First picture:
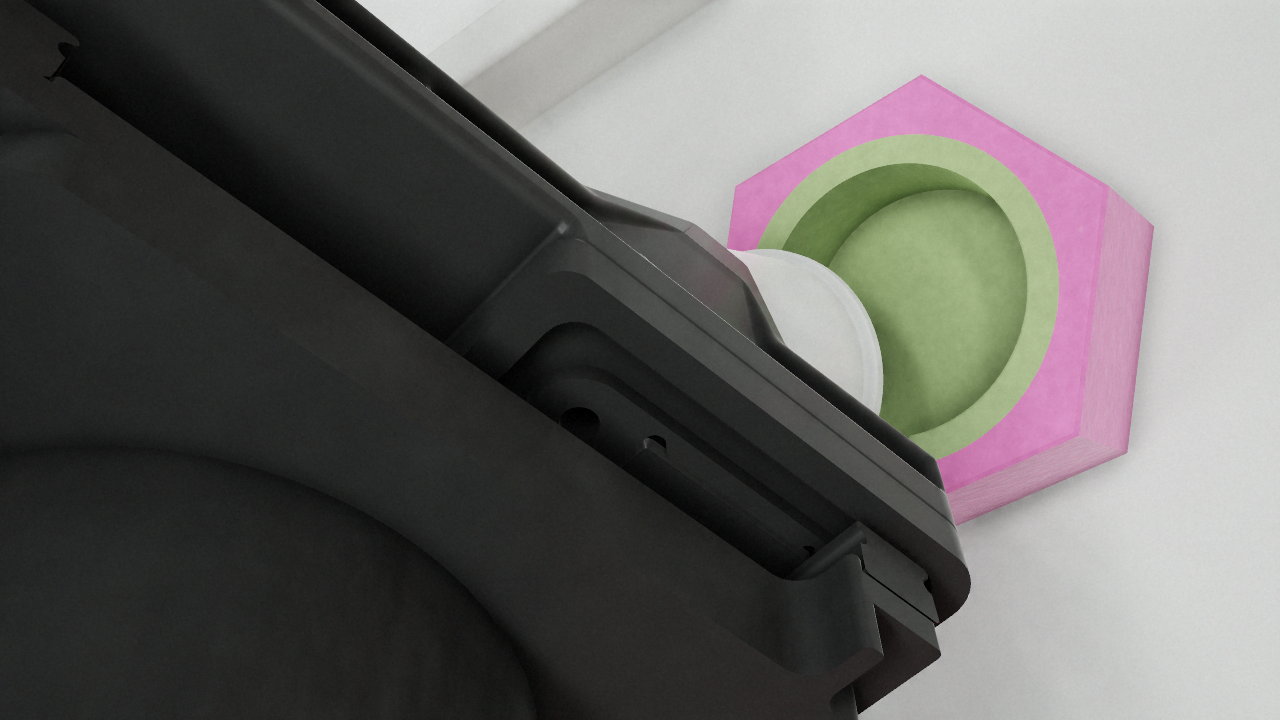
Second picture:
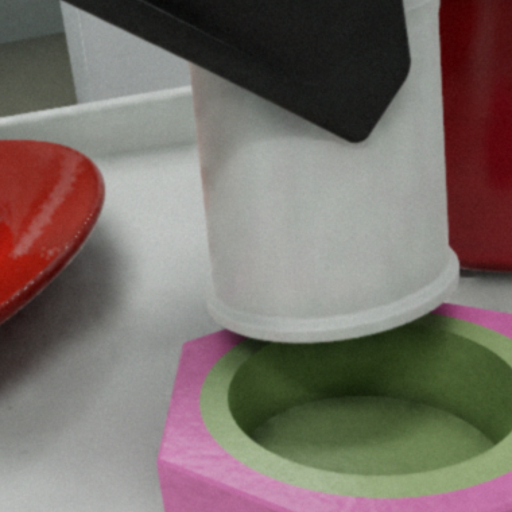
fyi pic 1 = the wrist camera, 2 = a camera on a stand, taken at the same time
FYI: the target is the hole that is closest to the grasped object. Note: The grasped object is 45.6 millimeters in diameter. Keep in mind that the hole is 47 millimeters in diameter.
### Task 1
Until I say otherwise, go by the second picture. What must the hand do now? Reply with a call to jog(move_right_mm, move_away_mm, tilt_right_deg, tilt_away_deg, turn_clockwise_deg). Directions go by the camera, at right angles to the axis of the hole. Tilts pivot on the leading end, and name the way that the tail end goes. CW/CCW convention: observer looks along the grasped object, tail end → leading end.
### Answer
jog(7.0, -23.7, 4, -2, 0)
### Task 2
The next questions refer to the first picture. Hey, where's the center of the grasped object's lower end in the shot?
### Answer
(761, 384)
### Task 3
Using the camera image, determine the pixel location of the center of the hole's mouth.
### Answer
(890, 299)
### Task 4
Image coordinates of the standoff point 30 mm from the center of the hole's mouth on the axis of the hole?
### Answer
(807, 261)
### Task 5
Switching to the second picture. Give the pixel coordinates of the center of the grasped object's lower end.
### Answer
(325, 286)
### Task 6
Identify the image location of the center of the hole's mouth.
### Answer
(366, 388)
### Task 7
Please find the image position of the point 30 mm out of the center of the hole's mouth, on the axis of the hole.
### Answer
(370, 225)
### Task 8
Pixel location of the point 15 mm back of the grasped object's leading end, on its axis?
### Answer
(320, 212)
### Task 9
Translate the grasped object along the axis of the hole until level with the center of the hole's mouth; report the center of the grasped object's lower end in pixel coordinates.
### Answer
(326, 322)
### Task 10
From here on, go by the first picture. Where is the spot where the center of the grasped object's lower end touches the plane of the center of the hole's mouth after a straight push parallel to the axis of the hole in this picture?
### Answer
(783, 390)
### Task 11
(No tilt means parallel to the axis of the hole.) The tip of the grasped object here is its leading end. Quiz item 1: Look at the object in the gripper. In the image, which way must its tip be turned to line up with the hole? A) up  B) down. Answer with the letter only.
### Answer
B
